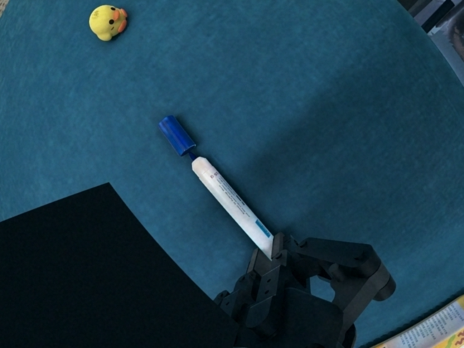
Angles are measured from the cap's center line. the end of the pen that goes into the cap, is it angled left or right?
left

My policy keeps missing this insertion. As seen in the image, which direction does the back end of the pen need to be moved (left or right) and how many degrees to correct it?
Left, 3 degrees

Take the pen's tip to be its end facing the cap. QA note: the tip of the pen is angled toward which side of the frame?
Left
